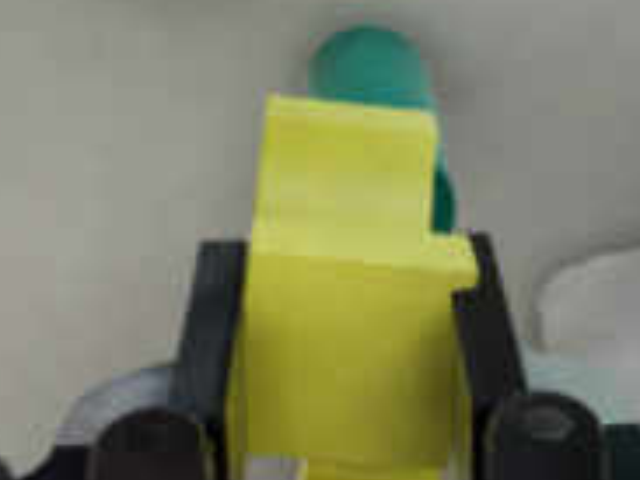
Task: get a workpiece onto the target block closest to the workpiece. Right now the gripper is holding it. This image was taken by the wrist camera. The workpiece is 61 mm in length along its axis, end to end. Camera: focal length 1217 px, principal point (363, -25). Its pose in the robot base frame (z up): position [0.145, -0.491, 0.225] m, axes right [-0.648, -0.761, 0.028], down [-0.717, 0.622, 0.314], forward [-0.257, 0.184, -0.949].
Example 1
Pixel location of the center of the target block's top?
(378, 214)

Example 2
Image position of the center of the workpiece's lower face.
(341, 180)

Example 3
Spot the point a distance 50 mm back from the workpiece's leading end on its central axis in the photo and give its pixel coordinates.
(349, 321)

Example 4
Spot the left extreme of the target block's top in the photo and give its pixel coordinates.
(299, 218)

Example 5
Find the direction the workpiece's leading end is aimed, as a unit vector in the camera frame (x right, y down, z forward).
[-0.04, -0.22, 0.97]

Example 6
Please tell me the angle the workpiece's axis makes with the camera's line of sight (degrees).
22°

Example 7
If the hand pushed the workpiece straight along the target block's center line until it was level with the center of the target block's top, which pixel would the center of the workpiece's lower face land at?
(341, 175)

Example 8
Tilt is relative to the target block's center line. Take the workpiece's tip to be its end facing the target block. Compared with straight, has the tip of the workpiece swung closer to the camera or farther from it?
farther

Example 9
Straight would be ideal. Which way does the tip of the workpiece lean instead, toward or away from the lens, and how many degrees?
Away from the lens, 5°

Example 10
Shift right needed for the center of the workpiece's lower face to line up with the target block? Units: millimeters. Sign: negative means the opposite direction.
6.4

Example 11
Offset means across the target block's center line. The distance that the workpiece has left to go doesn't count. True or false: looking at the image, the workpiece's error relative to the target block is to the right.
False

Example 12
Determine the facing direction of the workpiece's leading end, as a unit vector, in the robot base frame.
[-0.06, 0.07, -1.00]

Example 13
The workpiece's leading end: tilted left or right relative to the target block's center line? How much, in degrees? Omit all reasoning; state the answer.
Left, 1°

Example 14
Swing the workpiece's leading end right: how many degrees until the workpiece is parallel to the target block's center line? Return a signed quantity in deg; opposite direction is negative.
1

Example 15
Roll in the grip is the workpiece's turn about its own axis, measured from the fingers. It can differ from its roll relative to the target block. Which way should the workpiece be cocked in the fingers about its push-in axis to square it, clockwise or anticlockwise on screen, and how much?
anticlockwise, 8°

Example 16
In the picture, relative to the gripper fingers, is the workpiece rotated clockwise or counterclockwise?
It's rotated clockwise.

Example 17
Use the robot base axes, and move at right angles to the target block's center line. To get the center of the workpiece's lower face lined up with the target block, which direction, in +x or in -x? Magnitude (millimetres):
-x, 10.4 mm

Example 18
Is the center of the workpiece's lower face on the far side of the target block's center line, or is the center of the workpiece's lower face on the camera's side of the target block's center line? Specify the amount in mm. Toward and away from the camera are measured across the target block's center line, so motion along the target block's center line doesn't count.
Camera's side, 8.2 mm

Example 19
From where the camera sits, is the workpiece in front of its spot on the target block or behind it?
in front

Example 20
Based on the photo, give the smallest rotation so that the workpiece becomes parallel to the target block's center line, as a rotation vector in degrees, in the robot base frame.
[-4, -4, 0]

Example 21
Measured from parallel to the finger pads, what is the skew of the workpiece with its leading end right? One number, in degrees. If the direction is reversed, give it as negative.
-1
